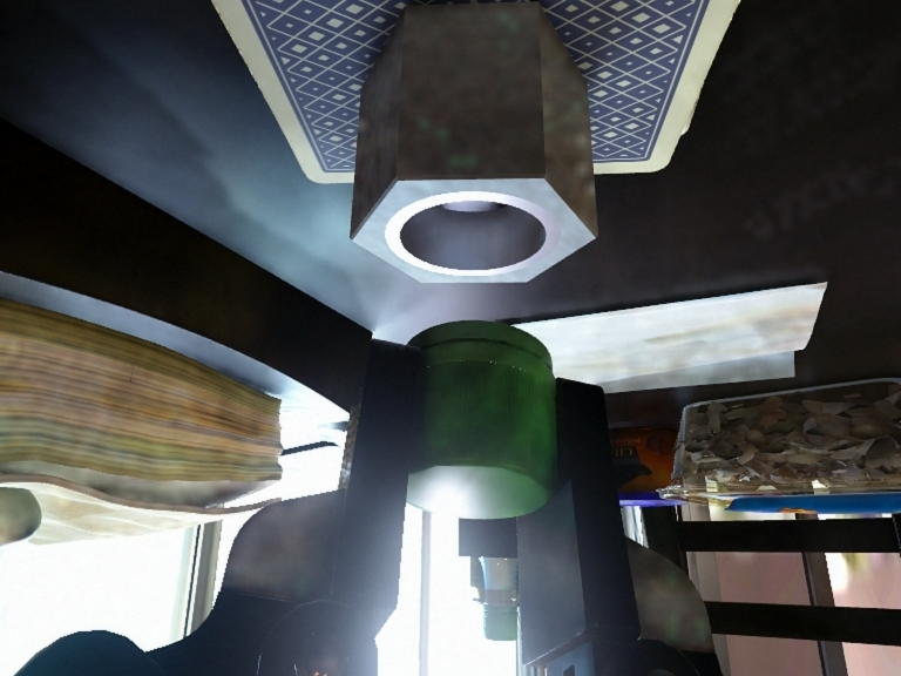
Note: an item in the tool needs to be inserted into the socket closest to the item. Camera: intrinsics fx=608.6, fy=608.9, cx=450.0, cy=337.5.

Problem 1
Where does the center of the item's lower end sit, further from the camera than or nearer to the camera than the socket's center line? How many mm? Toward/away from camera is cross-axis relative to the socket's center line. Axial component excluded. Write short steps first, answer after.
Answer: Leading end at (476, 363), socket at (472, 239)
Gap along the axis ≈ 24.2 mm
Pushed straight in, it lands at (476, 234)
Its miss has a component of 5.5 px nearer to the camera
Scale that way ≈ 2.64 px/mm
Offset = 5.5 / 2.64 = 2.1 mm
Answer: Nearer, 2.1 mm
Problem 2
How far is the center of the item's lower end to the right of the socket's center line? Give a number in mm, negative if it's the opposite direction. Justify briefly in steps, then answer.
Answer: Leading end at (476, 363), socket at (472, 239)
Gap along the axis ≈ 24.2 mm
Pushed straight in, it lands at (476, 234)
Its miss has a component of 3.9 px to the right
Scale that way ≈ 5.52 px/mm
Offset = 3.9 / 5.52 = 0.7 mm
Answer: +0.7
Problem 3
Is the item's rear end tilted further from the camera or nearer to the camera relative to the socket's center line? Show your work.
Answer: If it were straight, the item would be seen about 74° from end-on
It's seen about 58° from end-on
Its rear end leans 74 - 58 = 16° nearer to the camera, so its leading end points further from the camera
Answer: Nearer
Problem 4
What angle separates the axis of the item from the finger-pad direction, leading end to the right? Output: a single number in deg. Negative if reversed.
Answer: 0
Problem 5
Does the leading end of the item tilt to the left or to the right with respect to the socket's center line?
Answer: Right
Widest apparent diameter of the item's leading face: 151 px
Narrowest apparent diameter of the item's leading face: 80 px
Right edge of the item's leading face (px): (552, 365)
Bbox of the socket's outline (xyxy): [399, 200, 545, 270]
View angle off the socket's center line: 62°
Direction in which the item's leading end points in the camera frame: [0.06, -0.83, 0.56]
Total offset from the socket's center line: 2.2 mm
